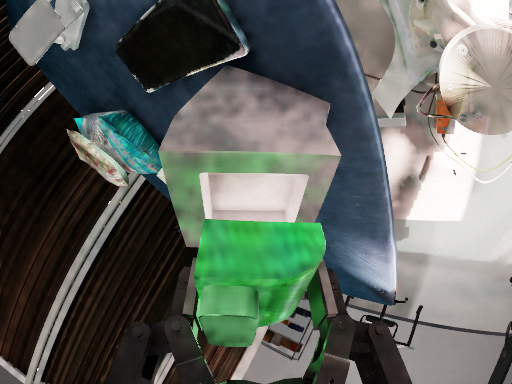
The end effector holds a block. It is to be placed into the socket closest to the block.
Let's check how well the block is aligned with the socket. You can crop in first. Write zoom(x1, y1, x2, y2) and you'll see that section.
zoom(110, 80, 400, 370)
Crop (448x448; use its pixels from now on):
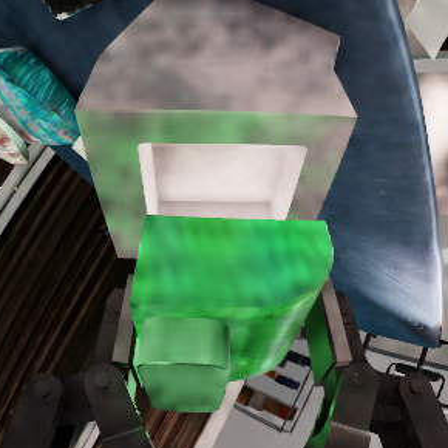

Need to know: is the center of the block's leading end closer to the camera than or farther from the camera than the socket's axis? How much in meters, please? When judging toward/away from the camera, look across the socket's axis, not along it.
Farther, 0.0041 m

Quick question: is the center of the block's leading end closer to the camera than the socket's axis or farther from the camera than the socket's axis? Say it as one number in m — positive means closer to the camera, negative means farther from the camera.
-0.0041

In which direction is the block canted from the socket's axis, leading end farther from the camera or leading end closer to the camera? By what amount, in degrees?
Farther, 7.7°

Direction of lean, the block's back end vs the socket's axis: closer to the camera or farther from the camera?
Closer

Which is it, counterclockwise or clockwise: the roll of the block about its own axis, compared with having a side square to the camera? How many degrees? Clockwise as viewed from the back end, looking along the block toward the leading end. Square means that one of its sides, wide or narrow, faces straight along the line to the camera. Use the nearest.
Clockwise, 5.8°

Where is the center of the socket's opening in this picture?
[219, 203]

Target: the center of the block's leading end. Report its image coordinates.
[229, 274]

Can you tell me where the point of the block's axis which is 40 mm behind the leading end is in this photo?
[232, 369]

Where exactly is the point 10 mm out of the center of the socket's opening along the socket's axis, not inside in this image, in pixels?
[219, 221]

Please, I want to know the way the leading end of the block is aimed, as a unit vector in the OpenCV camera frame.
[-0.02, -0.63, 0.77]

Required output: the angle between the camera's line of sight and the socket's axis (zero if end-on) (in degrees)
51.7°

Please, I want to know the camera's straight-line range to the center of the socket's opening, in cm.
16.0 cm

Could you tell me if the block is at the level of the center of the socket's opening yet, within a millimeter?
No

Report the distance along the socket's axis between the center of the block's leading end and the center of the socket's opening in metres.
0.0330 m

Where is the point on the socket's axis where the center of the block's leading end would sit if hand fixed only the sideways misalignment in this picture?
[221, 269]

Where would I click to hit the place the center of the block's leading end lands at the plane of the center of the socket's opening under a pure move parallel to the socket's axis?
[226, 208]
